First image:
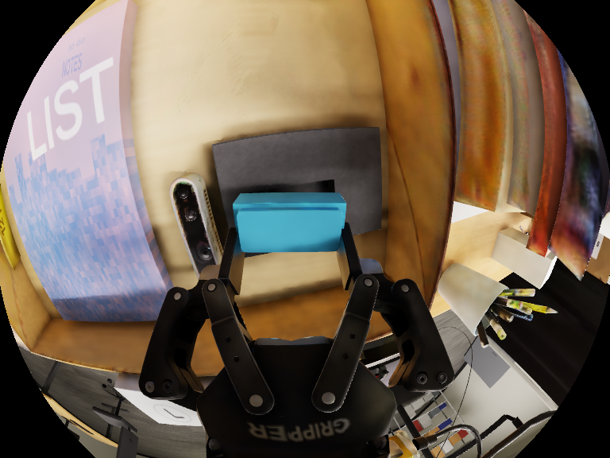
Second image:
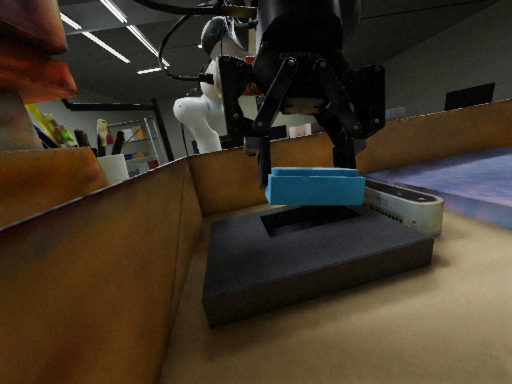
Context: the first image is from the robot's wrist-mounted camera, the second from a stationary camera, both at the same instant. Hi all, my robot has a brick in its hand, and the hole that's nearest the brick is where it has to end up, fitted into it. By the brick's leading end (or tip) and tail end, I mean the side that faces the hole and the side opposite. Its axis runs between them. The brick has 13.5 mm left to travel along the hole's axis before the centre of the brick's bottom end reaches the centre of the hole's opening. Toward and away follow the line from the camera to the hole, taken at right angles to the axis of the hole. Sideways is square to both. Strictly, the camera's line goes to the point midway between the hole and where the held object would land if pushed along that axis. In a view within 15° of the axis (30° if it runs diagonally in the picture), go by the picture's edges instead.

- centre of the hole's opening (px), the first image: [291, 210]
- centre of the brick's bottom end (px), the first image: [290, 215]
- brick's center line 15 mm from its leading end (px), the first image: [289, 225]
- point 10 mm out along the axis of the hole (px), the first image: [293, 214]
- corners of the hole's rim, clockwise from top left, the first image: [238, 194], [334, 179], [337, 225], [249, 242]
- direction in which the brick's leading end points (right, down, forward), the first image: [-0.05, -0.45, 0.89]
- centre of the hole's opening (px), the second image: [306, 216]
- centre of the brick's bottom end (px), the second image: [309, 199]
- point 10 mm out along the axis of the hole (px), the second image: [305, 204]
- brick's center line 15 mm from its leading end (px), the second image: [310, 180]
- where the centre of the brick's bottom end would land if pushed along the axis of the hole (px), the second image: [310, 215]
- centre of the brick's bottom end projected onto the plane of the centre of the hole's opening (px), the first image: [286, 210]

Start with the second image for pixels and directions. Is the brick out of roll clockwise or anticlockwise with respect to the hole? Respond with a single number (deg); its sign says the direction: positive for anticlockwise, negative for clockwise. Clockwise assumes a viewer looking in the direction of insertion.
-7

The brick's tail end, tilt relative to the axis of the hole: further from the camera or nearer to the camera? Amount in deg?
8° further

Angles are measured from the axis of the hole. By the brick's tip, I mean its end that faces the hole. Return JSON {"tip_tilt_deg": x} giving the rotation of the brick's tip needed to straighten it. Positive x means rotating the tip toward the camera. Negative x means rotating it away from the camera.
{"tip_tilt_deg": -8}

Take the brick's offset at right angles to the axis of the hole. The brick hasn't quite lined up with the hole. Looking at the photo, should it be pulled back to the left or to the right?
It should be pulled back to the left.

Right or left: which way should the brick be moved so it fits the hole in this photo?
left

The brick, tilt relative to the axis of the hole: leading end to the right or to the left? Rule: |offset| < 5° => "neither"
left

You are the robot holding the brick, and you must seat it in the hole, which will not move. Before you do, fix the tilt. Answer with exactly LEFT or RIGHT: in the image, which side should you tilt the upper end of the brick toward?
LEFT
